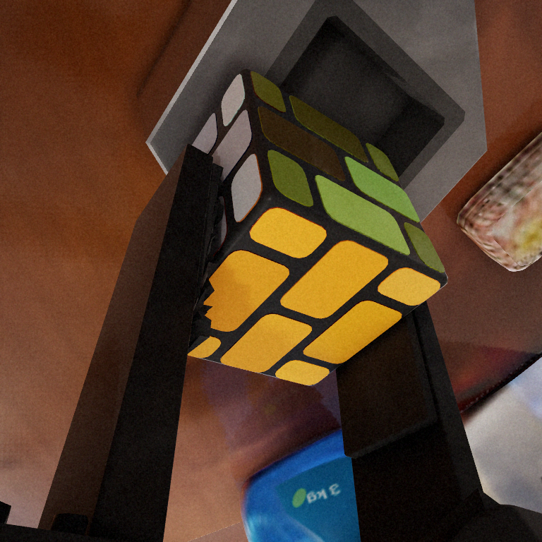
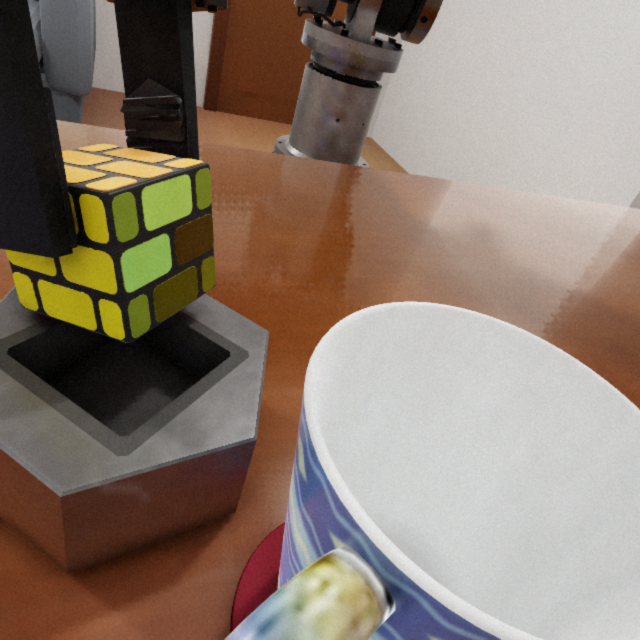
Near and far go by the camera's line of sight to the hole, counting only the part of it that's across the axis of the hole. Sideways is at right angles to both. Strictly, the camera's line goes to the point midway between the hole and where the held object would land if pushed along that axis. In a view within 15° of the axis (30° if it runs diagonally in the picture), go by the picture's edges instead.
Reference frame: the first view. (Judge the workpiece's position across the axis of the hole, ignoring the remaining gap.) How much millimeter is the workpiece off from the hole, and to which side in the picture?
23 mm to the left
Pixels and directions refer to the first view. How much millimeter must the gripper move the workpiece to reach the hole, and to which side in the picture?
23 mm to the right
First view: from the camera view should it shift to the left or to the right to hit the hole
to the right
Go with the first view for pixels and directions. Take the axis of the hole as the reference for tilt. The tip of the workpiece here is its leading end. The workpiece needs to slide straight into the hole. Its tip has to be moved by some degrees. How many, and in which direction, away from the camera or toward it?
3 degrees, away from the camera.
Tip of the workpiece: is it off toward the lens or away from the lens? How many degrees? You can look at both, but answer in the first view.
Toward the lens, 3°
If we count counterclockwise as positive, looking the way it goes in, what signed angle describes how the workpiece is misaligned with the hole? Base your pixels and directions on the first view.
5°
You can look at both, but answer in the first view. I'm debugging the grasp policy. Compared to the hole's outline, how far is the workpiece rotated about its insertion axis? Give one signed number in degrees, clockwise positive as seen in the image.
-5°
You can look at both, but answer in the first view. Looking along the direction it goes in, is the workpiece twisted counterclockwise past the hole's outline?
Yes.
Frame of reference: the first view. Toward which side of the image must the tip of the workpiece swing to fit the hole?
Left
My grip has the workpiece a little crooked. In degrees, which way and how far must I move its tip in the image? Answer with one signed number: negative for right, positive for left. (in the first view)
13°
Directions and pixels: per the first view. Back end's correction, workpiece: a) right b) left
a
